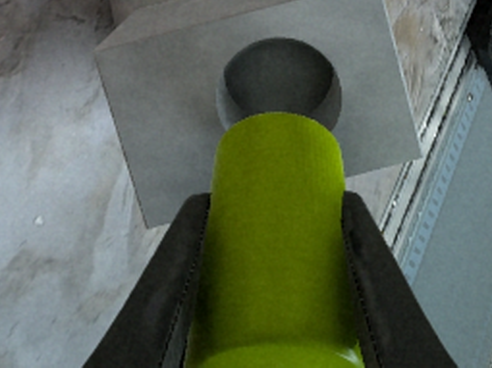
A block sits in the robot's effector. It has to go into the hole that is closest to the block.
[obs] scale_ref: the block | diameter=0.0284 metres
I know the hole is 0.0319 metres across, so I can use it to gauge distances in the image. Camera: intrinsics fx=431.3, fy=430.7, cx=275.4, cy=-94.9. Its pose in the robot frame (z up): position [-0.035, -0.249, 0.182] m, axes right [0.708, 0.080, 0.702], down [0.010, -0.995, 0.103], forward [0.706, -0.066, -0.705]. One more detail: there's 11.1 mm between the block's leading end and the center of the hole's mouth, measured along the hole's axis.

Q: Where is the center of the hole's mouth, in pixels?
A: (279, 98)

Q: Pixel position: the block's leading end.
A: (278, 153)

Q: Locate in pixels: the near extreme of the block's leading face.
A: (276, 109)

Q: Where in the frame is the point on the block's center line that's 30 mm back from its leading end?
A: (277, 323)

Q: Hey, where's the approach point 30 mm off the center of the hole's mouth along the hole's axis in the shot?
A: (281, 182)

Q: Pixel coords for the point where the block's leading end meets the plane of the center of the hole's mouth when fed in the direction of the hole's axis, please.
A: (277, 125)

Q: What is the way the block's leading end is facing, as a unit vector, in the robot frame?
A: [0.65, 0.35, -0.68]

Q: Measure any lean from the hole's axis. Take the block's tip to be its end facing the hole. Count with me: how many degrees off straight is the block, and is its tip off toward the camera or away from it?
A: 20 degrees, toward the camera.

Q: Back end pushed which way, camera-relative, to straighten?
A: Toward the camera.

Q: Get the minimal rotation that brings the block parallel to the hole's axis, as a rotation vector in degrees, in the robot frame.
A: [-15, -1, -14]

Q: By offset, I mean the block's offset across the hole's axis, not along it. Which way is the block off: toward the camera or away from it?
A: Away from the camera, 7.1 mm.

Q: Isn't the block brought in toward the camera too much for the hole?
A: No

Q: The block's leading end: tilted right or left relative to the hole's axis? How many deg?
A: right, 1 deg

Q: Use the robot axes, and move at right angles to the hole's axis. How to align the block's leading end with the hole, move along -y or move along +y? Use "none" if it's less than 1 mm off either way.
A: +y
